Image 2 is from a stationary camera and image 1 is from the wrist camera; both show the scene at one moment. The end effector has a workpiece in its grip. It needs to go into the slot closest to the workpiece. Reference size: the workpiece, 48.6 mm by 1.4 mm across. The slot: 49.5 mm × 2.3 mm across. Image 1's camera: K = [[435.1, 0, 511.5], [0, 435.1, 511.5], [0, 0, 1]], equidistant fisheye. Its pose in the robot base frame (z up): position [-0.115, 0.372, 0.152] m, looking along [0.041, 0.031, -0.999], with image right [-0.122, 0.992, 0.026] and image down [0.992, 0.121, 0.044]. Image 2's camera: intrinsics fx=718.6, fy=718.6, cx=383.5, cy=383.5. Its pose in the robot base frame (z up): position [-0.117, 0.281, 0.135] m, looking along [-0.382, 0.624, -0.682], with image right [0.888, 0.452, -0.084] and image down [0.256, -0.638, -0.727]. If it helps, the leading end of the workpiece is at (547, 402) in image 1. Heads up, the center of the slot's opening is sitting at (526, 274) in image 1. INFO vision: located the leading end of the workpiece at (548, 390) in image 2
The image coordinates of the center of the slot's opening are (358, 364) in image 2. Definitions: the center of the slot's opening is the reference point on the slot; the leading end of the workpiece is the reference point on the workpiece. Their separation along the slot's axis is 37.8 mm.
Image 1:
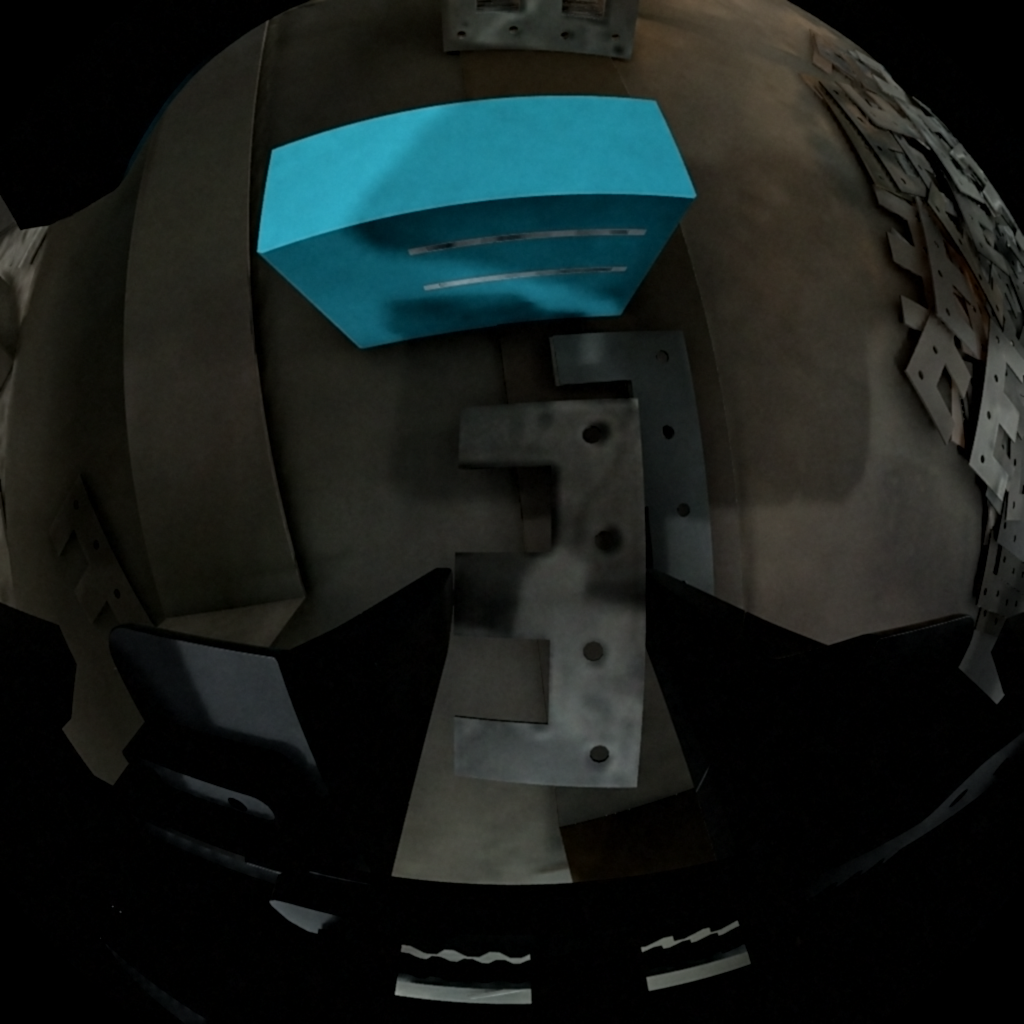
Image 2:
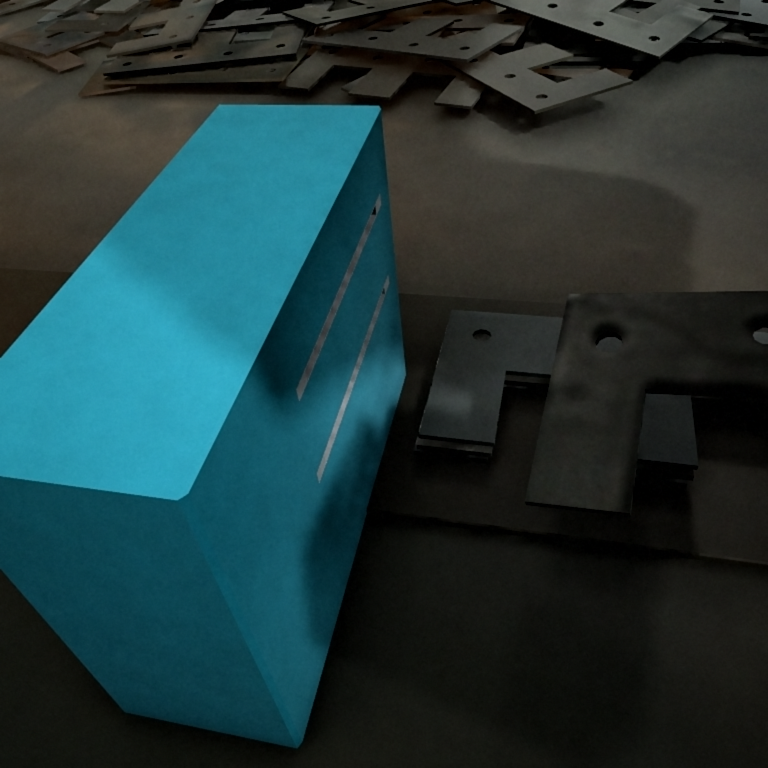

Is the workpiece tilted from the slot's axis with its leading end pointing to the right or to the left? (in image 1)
Right
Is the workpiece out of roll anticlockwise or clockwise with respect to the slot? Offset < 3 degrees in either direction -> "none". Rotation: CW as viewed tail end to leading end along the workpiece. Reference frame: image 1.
Anticlockwise
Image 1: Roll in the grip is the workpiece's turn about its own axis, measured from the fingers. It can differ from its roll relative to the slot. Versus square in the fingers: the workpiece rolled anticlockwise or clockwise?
Anticlockwise
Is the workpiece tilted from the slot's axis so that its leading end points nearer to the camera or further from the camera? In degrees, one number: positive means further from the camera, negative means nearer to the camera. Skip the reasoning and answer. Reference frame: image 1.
13
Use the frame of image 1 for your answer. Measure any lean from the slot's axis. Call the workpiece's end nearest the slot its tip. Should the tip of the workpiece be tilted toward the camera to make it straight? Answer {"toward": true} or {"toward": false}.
{"toward": true}
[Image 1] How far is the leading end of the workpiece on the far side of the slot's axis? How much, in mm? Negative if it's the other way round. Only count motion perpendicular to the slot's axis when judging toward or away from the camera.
3
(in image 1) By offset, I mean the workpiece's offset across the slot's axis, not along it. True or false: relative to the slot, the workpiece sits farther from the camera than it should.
True
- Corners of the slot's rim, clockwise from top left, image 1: (439, 283), (612, 267), (610, 271), (440, 287)
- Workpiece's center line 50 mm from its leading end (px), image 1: (547, 591)
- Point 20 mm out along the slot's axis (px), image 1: (537, 337)
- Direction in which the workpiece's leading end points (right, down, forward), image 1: [0.01, -0.99, 0.16]
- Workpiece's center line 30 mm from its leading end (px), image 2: (719, 398)
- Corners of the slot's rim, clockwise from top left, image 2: (384, 286), (385, 294), (325, 462), (324, 454)
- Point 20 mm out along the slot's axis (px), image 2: (456, 373)
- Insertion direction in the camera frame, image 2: [-0.97, -0.09, 0.22]
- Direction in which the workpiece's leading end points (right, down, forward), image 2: [-0.90, -0.04, 0.44]
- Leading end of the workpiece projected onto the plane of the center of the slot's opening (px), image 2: (360, 373)
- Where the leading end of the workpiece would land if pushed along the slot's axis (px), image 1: (528, 279)
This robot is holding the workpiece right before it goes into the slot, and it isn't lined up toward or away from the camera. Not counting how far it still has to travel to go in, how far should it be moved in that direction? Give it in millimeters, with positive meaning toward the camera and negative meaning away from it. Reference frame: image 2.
+3 mm
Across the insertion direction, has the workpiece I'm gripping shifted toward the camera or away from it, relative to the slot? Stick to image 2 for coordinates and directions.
It has shifted away from the camera.
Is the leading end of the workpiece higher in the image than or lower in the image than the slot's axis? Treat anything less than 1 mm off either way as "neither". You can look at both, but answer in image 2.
Lower
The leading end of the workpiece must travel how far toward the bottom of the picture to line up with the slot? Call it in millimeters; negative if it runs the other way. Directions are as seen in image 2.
-2
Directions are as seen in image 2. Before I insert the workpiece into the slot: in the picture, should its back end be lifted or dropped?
Dropped
